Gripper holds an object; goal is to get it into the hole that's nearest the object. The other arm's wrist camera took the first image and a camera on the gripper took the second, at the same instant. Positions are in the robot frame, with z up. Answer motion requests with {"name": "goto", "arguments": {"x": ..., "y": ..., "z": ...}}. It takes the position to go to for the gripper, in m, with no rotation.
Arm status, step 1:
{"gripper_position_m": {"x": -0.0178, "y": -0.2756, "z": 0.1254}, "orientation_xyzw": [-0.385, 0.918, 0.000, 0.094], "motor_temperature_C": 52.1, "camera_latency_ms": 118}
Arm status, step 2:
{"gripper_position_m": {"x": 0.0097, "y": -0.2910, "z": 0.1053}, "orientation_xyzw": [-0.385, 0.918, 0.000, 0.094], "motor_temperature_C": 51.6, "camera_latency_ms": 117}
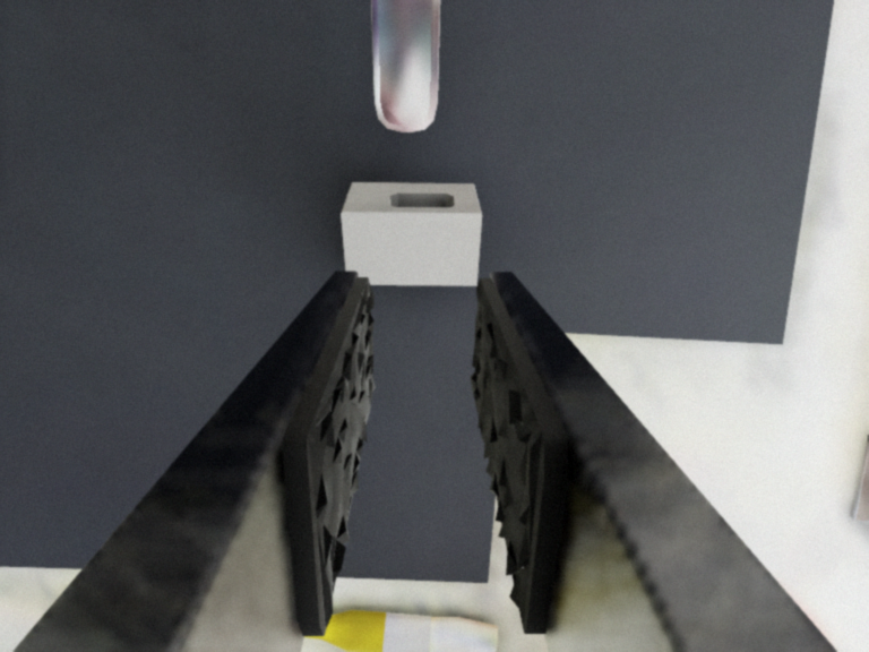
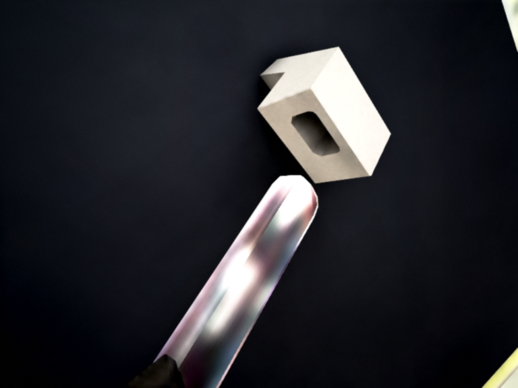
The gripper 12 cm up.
{"name": "goto", "arguments": {"x": 0.0097, "y": -0.2910, "z": 0.2253}}

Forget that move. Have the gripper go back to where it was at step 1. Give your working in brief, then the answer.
Now at {"x": 0.0097, "y": -0.2910, "z": 0.1053}
Move by {"x": -0.0275, "y": 0.0154, "z": 0.0201}
x: 0.0097 - 0.0275 = -0.0178
y: -0.2910 + 0.0154 = -0.2756
z: 0.1053 + 0.0201 = 0.1254
Final answer: {"name": "goto", "arguments": {"x": -0.0178, "y": -0.2756, "z": 0.1254}}
